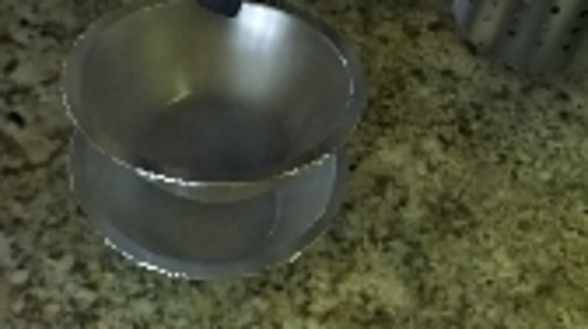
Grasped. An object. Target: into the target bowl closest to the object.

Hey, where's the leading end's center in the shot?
(216, 148)
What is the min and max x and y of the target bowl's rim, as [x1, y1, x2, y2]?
[84, 63, 334, 264]
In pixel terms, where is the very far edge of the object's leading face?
(221, 99)
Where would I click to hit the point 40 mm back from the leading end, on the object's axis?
(218, 88)
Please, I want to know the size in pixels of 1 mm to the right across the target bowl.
2.0
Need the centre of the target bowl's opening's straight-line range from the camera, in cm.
47.4 cm
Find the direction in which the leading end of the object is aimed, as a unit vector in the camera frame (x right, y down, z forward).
[-0.13, 0.71, 0.70]
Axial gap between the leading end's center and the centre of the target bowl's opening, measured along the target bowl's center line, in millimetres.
Unclear at this size: roughly 0 to 26 mm. A closer look would settle it.
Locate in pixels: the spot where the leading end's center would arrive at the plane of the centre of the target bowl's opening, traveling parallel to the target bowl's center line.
(216, 155)
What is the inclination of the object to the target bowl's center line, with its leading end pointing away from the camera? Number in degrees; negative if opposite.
-8.9
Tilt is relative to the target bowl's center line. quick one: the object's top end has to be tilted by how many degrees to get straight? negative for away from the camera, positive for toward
+8.9°
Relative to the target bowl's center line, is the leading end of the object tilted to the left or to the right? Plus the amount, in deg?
Right, 2.5 deg
